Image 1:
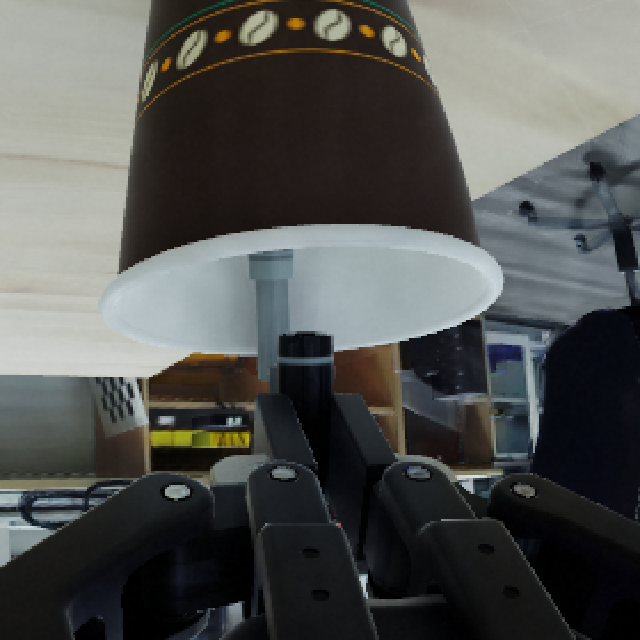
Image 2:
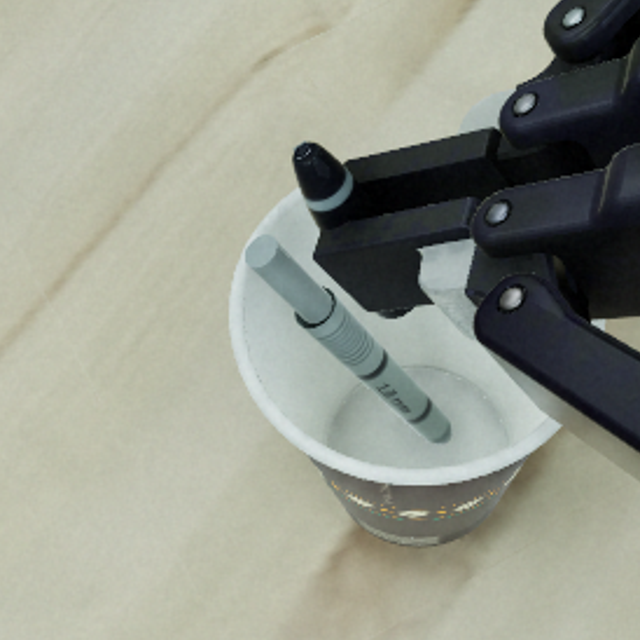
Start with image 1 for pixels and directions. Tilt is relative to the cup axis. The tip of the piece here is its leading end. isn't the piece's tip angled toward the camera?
yes
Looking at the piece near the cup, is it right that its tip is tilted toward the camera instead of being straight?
Yes
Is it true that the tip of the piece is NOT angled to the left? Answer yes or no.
yes
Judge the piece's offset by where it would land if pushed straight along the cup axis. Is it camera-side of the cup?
No.
